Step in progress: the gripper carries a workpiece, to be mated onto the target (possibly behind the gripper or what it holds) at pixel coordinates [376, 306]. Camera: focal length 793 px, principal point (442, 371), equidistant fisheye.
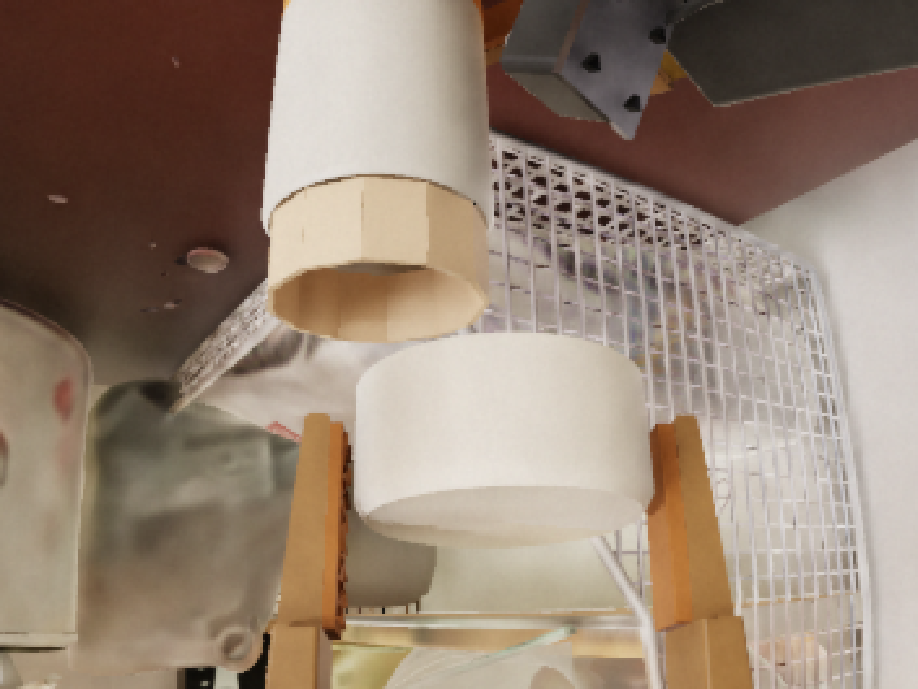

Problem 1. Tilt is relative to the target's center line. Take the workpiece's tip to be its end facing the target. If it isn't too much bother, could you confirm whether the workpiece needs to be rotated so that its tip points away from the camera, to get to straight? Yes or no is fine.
No
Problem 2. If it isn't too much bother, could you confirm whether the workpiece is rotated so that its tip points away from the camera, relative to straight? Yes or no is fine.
Yes
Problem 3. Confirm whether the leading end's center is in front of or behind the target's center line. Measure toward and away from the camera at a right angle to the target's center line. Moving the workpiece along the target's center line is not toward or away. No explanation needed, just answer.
In front
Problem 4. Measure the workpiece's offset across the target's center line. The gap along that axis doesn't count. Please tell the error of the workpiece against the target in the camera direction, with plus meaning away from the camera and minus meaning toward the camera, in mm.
-18.4 mm
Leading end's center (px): (500, 395)
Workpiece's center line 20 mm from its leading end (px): (504, 503)
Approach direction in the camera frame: [-0.02, -0.96, 0.29]
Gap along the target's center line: 24.9 mm
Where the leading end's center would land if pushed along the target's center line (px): (494, 268)
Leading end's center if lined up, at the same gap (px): (376, 421)
